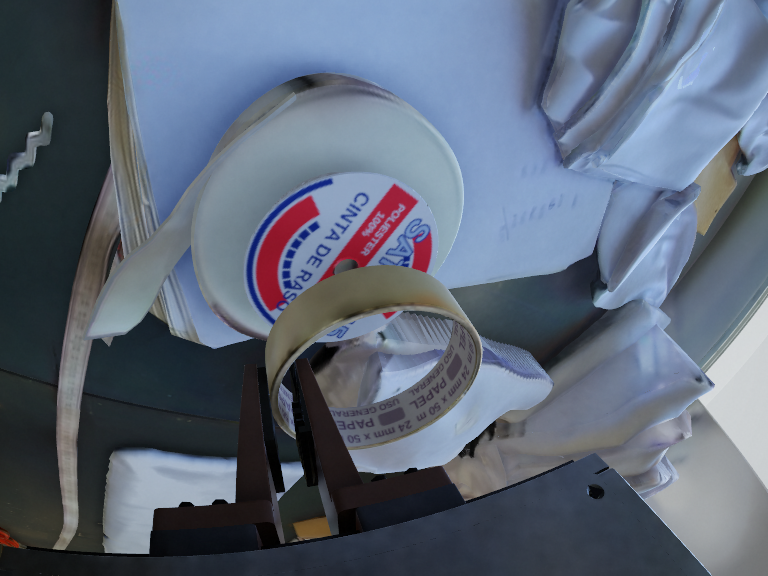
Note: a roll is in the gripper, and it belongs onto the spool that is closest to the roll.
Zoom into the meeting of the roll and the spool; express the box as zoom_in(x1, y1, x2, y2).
zoom_in(190, 130, 580, 520)
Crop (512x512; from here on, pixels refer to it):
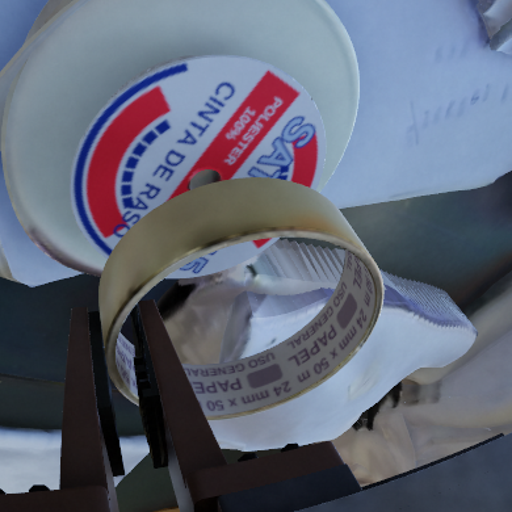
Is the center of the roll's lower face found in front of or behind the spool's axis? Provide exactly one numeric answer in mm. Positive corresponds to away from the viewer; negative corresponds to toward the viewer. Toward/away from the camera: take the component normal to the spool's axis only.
24.3
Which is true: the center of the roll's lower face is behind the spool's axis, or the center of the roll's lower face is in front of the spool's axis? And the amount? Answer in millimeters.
24.3 mm behind
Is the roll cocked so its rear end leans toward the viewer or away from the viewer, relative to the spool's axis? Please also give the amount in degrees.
5 degrees toward
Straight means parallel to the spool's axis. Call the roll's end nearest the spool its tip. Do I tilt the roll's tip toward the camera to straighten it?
Yes.
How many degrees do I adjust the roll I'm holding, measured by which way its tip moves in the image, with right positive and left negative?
-3°
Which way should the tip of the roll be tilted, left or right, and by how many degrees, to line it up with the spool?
Left, 3 degrees
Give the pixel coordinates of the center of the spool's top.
(206, 183)
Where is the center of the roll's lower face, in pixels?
(231, 288)
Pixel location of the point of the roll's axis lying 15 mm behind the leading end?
(245, 325)
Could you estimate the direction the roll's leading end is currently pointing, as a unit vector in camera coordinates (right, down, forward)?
[-0.29, -0.58, 0.76]
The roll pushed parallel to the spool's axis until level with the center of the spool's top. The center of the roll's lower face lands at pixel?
(211, 243)
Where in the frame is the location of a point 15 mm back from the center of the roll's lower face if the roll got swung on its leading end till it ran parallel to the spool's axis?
(248, 326)
